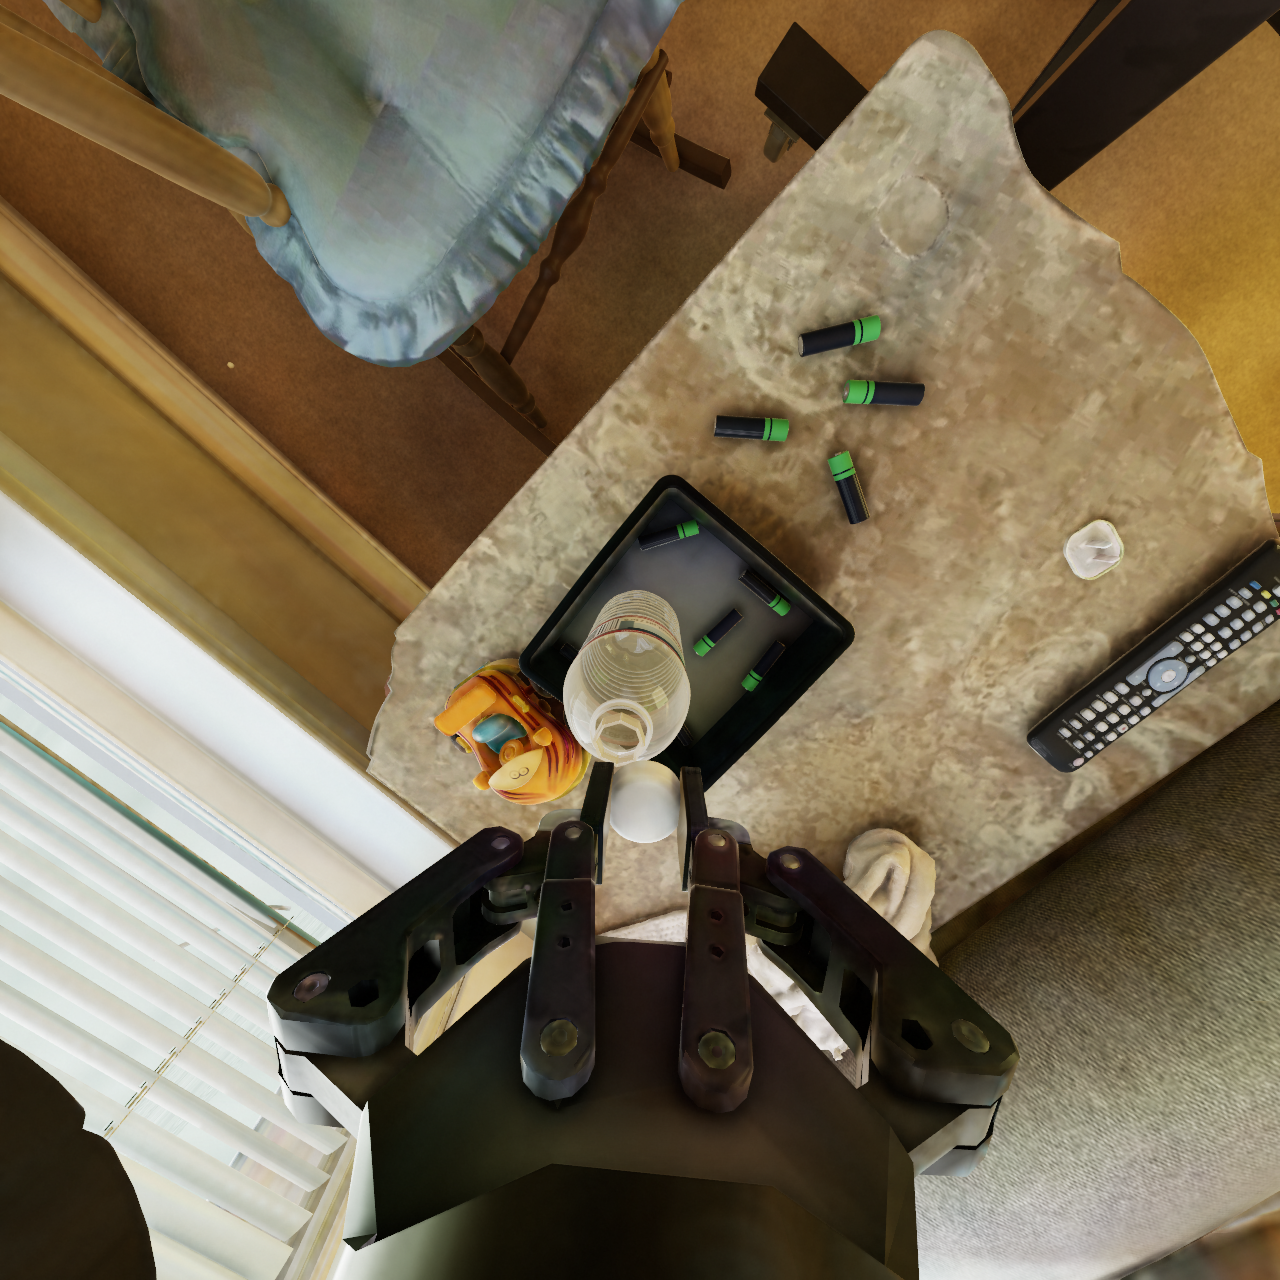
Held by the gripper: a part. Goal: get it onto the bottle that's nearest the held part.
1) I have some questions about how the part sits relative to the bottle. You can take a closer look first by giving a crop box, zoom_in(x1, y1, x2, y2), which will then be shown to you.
zoom_in(570, 690, 730, 850)
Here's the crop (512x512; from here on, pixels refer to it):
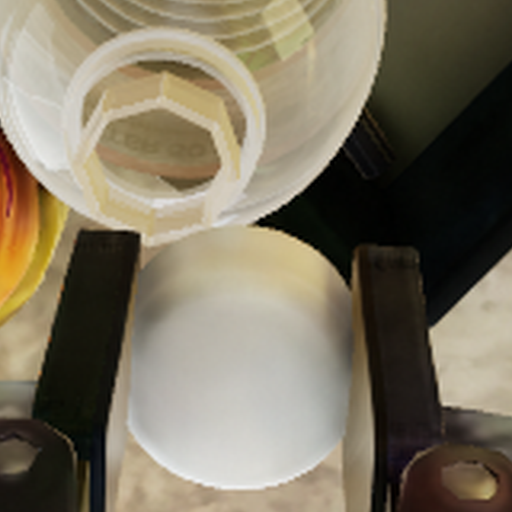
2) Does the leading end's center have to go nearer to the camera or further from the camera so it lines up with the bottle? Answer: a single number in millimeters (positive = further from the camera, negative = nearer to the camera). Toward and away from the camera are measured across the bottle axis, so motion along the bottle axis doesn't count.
-2.3
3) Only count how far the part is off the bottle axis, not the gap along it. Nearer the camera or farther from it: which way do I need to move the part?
Nearer the camera.
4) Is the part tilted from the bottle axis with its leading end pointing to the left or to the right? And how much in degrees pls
0°
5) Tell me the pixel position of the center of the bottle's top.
(155, 172)
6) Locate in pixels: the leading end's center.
(239, 333)
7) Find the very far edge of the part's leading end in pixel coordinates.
(227, 438)
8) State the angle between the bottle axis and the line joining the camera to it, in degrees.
28
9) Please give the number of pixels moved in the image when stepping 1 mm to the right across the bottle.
7.7
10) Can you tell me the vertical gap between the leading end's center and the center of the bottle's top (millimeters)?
30.9
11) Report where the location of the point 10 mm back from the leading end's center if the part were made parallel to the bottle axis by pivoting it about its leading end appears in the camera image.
(236, 386)
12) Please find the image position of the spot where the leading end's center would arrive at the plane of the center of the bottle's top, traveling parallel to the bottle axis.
(246, 198)
